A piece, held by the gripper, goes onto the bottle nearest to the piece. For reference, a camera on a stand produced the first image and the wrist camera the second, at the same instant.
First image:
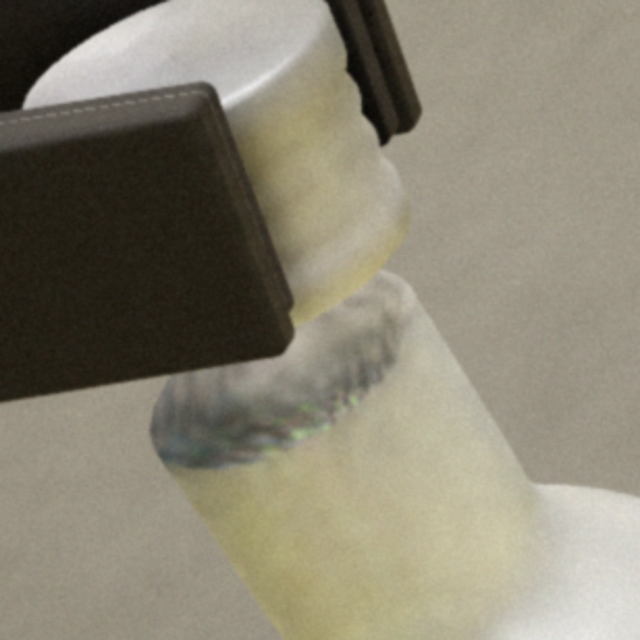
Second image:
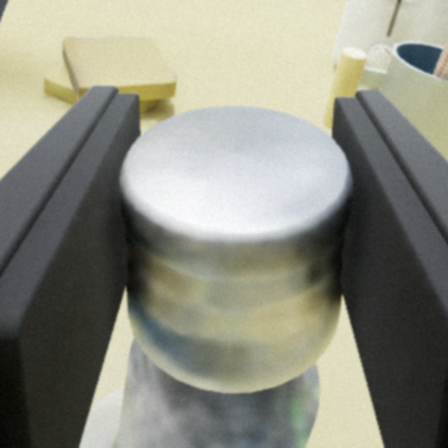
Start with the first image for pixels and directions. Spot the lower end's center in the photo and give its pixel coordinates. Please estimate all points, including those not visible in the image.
(262, 276)
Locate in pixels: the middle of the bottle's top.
(283, 369)
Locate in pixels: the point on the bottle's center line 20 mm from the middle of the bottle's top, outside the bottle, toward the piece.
(174, 201)
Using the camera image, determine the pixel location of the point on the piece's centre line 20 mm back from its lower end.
(177, 81)
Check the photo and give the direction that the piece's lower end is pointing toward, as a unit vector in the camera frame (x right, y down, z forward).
[0.36, 0.84, 0.40]
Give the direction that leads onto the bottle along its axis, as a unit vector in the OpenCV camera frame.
[0.46, 0.74, 0.48]
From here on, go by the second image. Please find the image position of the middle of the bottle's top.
(225, 364)
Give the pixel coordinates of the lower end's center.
(234, 294)
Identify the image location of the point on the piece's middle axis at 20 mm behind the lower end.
(236, 169)
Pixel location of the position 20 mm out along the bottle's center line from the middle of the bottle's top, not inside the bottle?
(250, 258)
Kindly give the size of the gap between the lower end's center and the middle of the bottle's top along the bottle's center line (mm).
9.8 mm
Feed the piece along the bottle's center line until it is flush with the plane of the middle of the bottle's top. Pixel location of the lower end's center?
(222, 342)
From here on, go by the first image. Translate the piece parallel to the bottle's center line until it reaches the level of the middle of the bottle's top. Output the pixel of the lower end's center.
(314, 358)
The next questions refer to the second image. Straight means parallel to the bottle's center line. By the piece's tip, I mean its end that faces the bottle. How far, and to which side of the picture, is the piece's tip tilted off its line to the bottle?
9° to the right
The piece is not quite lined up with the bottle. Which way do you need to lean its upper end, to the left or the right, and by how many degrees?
To the right, 9°
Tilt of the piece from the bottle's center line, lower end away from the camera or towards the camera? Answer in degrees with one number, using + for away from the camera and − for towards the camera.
-3
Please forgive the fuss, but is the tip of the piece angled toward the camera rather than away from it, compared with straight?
Yes
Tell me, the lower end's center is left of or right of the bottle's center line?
Left
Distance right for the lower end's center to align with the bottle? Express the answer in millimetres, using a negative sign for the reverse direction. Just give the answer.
1.0
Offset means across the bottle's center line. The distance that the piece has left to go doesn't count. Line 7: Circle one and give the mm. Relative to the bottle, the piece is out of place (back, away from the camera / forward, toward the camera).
Back, away from the camera, 3.0 mm
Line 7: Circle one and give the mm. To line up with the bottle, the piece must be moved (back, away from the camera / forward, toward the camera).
Forward, toward the camera, 3.0 mm
